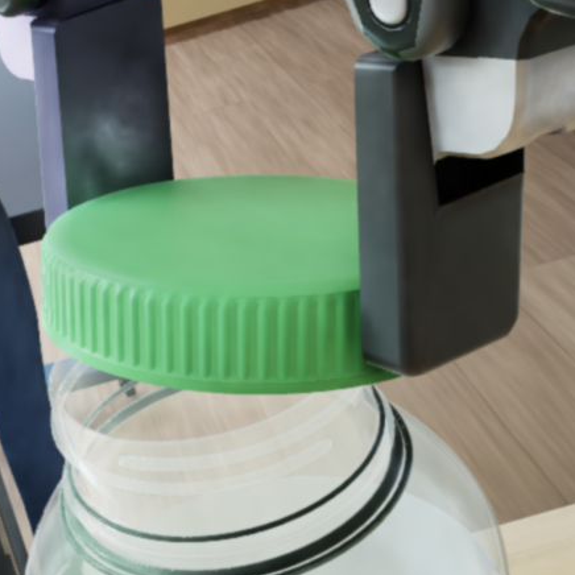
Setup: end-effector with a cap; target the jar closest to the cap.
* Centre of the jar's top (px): (200, 348)
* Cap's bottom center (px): (253, 306)
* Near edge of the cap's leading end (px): (288, 394)
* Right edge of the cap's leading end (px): (467, 298)
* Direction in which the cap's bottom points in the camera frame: [0.04, 0.94, 0.34]
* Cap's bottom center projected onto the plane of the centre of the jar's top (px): (265, 358)
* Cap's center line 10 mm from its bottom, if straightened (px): (239, 243)
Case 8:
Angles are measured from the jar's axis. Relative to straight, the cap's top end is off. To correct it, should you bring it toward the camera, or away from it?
toward
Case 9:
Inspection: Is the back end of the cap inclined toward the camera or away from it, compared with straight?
The back end is inclined 8° away from the camera.
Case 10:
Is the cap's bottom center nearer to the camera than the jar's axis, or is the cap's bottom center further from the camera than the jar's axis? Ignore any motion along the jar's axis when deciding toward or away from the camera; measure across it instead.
Nearer
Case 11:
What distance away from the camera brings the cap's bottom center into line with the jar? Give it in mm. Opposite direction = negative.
7
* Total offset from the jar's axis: 11 mm
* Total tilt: 14°
